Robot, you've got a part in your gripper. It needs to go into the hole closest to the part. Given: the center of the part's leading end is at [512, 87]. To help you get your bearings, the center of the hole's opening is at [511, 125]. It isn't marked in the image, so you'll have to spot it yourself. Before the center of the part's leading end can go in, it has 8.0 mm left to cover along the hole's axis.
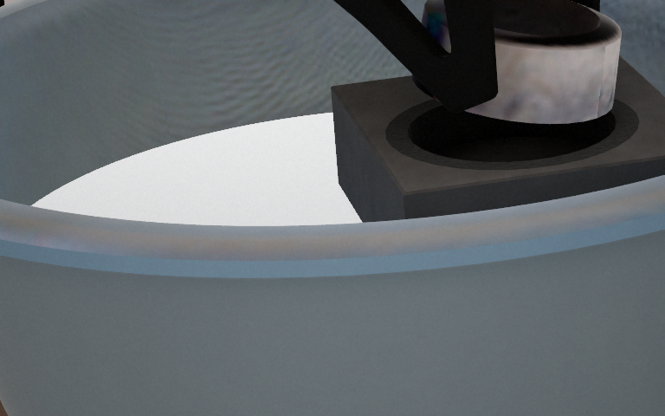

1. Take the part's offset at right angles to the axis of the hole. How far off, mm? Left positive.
-1 mm
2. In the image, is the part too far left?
No
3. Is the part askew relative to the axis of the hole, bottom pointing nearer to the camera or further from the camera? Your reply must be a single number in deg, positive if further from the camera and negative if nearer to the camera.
0.2
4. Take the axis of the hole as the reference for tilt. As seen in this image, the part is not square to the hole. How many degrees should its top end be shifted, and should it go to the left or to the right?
11.0 degrees, to the left
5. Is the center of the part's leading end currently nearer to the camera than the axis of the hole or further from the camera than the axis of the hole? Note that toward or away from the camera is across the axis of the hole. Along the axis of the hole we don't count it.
Further
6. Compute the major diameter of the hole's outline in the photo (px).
208
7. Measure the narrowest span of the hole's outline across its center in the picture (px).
68
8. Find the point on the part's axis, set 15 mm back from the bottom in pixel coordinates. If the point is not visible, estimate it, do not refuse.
[520, 35]
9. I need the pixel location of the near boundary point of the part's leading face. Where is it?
[513, 121]
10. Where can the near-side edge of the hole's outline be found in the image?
[513, 161]
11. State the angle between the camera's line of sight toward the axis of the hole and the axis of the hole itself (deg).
70.9
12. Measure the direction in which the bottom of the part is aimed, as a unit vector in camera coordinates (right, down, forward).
[-0.12, 0.92, 0.37]
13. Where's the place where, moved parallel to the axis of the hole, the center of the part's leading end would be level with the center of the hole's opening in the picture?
[513, 115]
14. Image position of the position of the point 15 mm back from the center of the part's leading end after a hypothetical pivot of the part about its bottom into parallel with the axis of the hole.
[509, 35]
